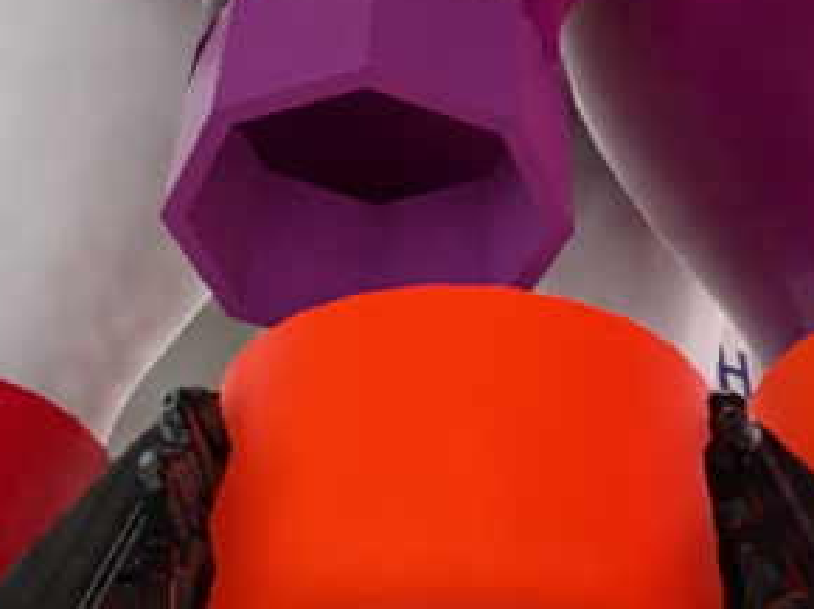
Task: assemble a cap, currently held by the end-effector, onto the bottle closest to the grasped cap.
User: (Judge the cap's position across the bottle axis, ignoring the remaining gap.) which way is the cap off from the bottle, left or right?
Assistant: right

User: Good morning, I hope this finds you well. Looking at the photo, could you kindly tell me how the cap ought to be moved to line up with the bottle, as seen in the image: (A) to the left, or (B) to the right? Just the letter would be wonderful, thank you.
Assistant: A

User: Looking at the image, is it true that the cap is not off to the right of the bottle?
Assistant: No

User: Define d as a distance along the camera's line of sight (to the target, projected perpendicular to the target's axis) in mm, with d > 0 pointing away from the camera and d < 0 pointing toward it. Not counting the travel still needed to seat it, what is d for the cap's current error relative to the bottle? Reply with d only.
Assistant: 10.6

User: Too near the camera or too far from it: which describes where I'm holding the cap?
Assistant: Too far from it.

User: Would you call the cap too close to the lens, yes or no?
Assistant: No

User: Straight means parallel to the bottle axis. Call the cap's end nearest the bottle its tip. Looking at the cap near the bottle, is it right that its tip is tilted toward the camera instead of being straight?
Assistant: Yes
